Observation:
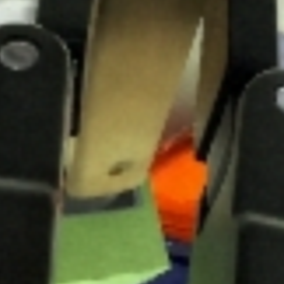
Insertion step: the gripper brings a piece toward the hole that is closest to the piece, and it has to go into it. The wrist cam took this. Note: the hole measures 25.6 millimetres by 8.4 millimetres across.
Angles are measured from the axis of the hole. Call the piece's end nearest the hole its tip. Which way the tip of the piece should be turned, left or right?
It should be turned to the left.

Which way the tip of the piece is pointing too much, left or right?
It points too much to the right.

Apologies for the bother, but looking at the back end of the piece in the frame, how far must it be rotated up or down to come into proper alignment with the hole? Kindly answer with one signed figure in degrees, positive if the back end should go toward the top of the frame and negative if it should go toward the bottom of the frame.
-4°
